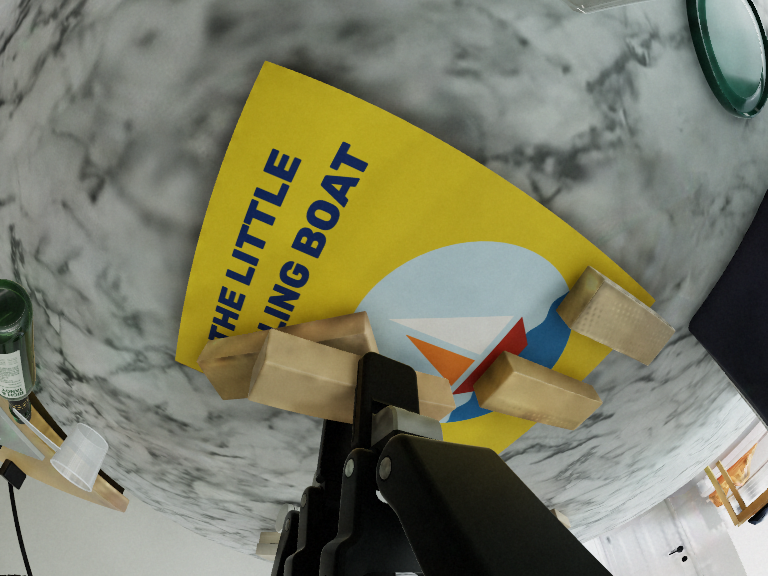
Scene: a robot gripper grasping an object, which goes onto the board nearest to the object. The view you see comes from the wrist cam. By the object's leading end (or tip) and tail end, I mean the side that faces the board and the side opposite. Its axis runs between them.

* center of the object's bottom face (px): (354, 376)
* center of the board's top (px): (415, 349)
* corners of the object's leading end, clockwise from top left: (270, 326), (448, 378), (415, 407), (252, 368)
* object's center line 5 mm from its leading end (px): (355, 386)
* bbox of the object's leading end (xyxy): [252, 326, 448, 407]
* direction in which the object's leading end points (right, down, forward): [-0.11, -0.63, 0.77]
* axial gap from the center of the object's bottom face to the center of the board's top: 15.6 mm
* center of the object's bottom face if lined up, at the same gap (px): (419, 375)
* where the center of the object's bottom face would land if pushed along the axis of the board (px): (356, 350)
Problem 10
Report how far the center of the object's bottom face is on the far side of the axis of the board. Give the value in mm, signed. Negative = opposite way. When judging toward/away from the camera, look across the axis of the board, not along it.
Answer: -1.4
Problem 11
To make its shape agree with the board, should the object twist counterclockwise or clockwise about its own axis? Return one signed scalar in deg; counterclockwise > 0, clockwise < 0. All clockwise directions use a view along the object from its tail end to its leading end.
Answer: +2.7
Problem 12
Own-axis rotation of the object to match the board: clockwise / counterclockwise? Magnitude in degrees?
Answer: counterclockwise, 2.7 degrees
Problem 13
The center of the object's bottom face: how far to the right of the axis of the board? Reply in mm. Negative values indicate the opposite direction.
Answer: -25.3
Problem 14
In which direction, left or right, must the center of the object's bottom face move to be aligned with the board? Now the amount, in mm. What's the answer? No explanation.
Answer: right, 25.3 mm
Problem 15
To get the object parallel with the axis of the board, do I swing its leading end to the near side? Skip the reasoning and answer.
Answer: no
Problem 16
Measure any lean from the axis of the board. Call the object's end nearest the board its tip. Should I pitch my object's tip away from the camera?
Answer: Yes.
